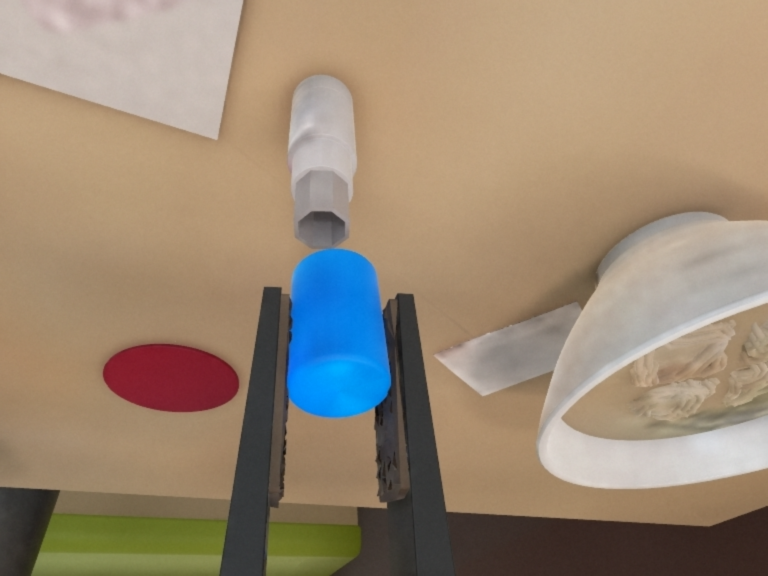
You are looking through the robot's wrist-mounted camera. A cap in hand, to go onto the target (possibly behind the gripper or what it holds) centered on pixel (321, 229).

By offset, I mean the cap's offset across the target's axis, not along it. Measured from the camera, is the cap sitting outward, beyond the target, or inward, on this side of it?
Inward
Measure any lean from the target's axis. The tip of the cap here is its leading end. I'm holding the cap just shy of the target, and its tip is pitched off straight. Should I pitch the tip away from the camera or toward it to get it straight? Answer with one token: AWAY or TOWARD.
TOWARD
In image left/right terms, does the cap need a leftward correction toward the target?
Yes
